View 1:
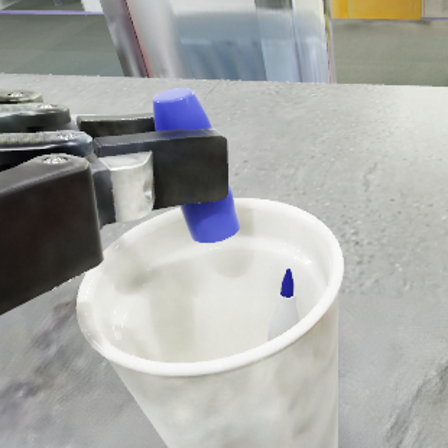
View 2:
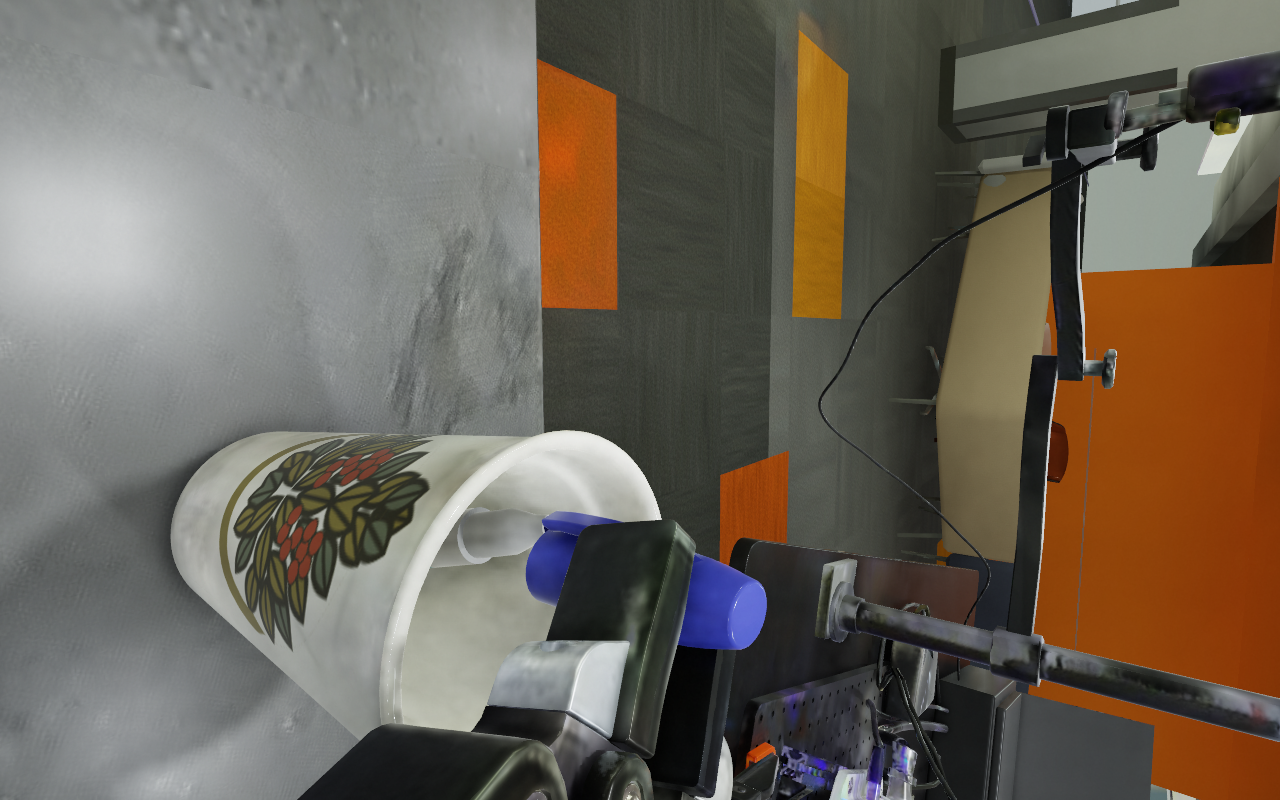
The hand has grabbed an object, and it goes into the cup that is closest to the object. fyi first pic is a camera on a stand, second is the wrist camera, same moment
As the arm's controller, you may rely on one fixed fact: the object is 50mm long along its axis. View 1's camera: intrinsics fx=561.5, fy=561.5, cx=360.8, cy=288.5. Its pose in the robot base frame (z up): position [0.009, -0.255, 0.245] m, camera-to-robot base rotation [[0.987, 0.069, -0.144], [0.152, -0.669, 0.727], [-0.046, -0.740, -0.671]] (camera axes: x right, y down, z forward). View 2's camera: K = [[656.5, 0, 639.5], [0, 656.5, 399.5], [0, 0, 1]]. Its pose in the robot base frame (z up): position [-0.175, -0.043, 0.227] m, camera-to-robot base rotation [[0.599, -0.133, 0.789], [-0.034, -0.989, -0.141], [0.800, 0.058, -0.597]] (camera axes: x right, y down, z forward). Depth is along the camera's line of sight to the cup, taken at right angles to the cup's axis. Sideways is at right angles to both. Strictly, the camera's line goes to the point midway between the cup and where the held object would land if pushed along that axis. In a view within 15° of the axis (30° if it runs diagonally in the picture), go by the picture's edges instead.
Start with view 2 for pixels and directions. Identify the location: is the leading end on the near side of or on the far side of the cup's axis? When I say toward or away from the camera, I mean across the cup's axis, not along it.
near side

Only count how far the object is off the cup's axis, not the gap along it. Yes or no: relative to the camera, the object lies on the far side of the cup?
No

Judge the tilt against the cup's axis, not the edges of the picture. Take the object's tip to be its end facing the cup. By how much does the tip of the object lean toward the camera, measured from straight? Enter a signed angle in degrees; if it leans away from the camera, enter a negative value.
-4.4°

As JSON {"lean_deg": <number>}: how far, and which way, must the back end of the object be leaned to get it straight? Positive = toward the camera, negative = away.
{"lean_deg": -4.4}
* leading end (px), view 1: (215, 230)
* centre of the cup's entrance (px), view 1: (212, 268)
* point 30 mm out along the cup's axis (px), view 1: (190, 195)
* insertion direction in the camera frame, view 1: [0.05, 0.74, 0.67]
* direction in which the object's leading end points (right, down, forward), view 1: [0.10, 0.77, 0.63]
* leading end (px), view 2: (556, 563)
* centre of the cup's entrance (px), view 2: (560, 622)
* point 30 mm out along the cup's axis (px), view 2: (664, 659)
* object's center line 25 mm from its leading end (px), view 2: (640, 586)
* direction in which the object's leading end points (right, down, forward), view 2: [-0.76, -0.02, 0.65]
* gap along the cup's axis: 3.7 mm
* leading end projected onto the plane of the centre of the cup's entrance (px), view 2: (544, 560)
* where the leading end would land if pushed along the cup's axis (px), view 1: (217, 238)
